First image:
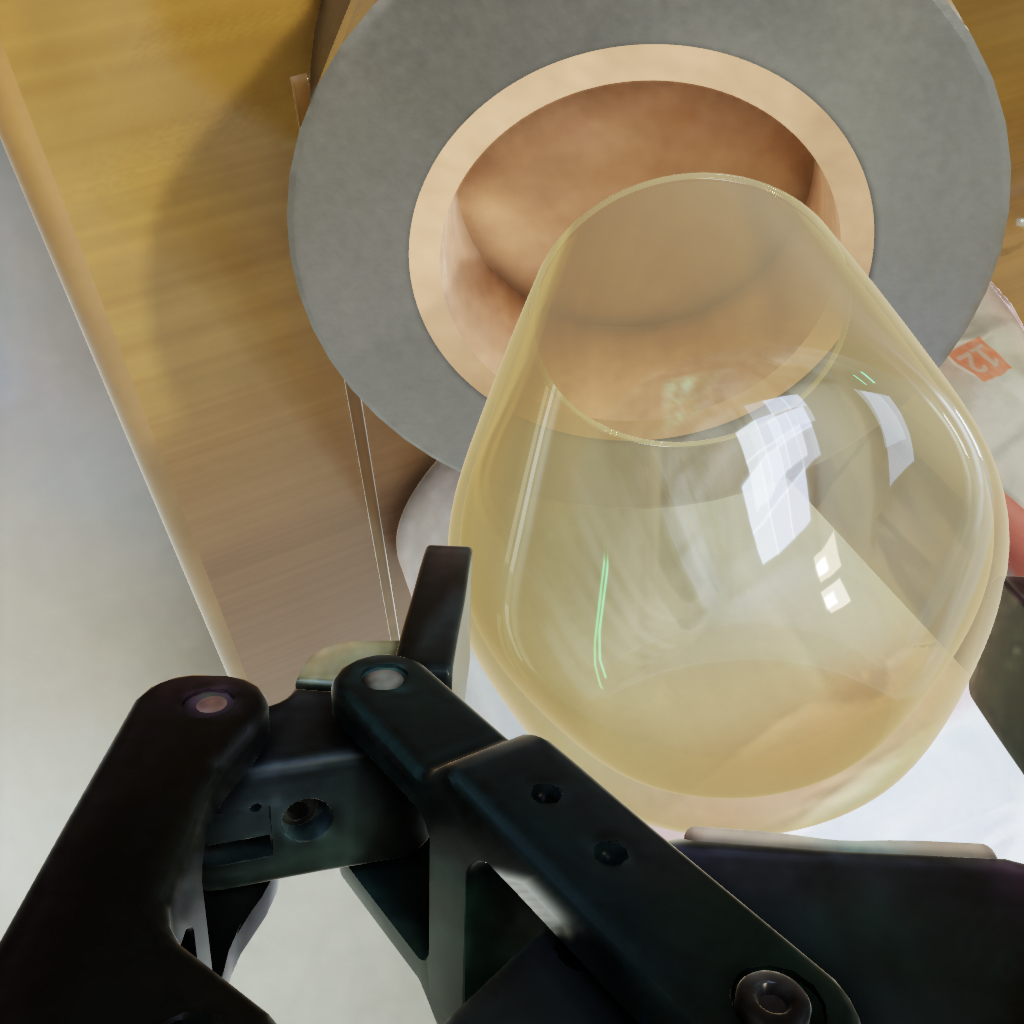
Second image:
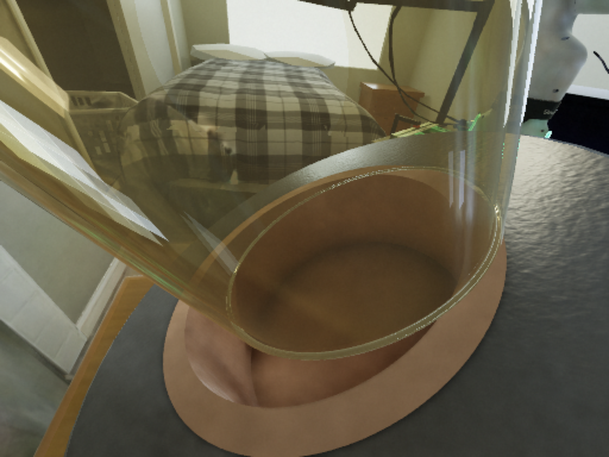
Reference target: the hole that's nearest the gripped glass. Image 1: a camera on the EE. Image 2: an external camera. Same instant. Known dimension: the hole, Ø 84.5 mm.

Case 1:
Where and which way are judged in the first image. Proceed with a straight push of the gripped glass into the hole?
No. Tilt the gripped glass's tail end 4° away from the camera, pivoting on its leading end. Move the gripped glass 10.0 mm left and 10.2 mm toward the camera. Then push it straight in.
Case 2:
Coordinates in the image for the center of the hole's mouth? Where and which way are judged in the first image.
(636, 274)
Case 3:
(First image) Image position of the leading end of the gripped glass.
(686, 322)
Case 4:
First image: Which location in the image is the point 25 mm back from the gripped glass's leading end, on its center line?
(696, 391)
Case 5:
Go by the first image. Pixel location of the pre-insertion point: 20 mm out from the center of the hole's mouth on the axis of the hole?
(639, 332)
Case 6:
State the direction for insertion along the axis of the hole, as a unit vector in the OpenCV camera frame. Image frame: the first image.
[0.05, -0.74, 0.67]
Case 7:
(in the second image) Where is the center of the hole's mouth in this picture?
(304, 248)
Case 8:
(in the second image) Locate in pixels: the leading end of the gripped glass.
(339, 234)
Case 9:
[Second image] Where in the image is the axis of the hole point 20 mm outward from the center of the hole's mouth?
(272, 196)
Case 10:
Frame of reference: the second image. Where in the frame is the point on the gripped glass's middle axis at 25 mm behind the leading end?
(297, 148)
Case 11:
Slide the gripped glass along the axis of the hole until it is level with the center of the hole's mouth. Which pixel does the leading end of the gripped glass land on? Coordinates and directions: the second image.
(345, 247)
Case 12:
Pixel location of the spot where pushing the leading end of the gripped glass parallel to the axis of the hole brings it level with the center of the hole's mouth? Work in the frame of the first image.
(685, 308)
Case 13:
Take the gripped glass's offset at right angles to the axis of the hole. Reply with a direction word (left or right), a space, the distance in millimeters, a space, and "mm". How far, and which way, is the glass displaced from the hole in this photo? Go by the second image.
right 10.9 mm
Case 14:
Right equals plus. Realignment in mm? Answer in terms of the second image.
-10.9 mm
